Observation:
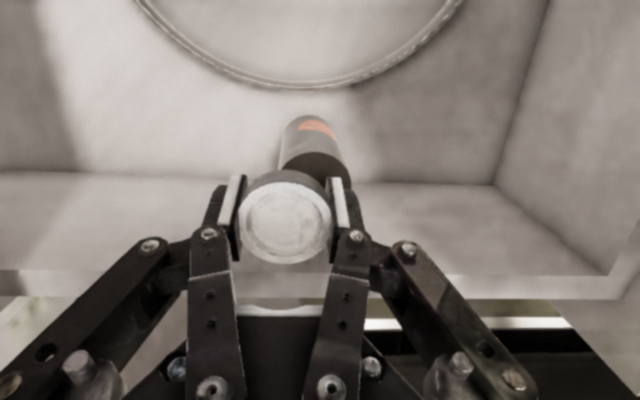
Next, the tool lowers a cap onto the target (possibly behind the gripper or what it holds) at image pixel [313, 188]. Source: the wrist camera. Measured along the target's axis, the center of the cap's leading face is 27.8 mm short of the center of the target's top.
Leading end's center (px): (286, 210)
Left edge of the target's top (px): (275, 189)
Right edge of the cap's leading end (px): (330, 210)
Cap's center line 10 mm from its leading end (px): (285, 222)
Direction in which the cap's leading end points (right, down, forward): [-0.05, -0.48, 0.87]
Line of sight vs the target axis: 24 degrees
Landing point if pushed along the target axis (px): (287, 185)
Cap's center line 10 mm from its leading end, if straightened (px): (285, 221)
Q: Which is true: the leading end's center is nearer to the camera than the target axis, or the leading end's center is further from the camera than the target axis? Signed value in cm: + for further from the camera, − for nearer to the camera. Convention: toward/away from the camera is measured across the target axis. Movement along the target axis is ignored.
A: -0.17
